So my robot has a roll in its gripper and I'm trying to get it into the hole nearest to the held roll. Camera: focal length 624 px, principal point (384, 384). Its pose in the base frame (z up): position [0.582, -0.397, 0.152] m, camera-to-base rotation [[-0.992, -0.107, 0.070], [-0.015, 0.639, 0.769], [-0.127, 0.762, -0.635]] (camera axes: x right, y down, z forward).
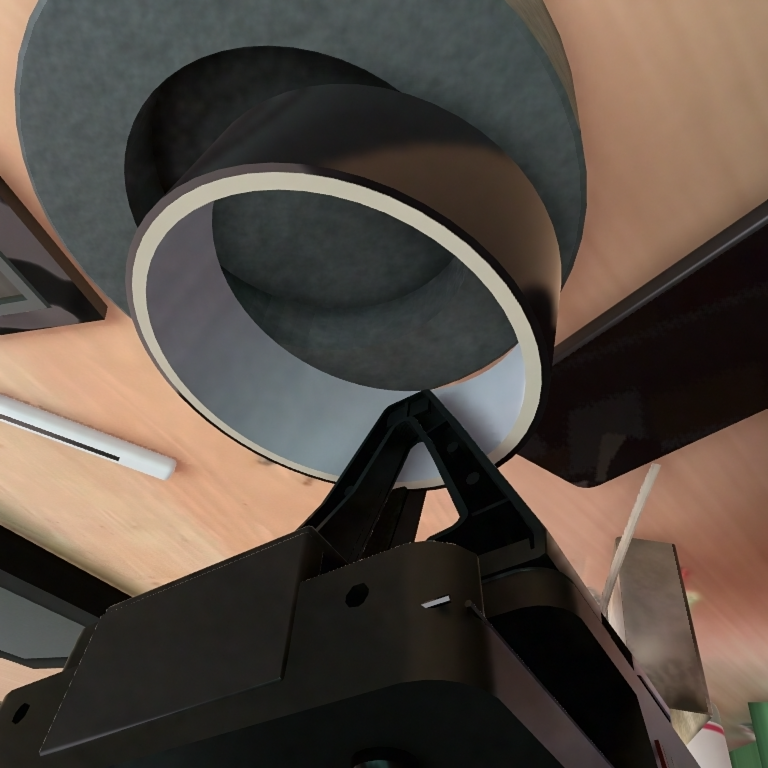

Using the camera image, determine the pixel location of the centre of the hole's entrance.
(300, 230)
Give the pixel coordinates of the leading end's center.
(369, 275)
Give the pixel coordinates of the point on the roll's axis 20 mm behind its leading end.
(343, 333)
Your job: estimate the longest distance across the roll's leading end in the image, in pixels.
382
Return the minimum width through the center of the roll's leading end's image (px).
298
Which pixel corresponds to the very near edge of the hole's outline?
(338, 58)
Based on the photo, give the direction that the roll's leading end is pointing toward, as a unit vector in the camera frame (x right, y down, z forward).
[0.25, -0.71, 0.65]
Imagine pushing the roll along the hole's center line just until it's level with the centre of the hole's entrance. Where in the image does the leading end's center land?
(377, 237)
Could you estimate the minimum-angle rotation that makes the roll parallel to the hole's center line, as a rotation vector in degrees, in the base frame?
[-3, -7, 0]
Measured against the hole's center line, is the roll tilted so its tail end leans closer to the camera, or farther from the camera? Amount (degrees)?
1° closer
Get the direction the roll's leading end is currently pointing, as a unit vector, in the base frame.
[-0.13, 0.04, -0.99]
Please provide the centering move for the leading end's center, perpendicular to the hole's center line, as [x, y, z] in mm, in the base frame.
[19.1, -0.1, 0.0]
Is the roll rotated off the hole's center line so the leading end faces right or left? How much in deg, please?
8° right
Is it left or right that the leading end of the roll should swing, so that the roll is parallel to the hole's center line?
left
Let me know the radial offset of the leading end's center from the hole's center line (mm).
19.1
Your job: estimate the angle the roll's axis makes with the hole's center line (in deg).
8
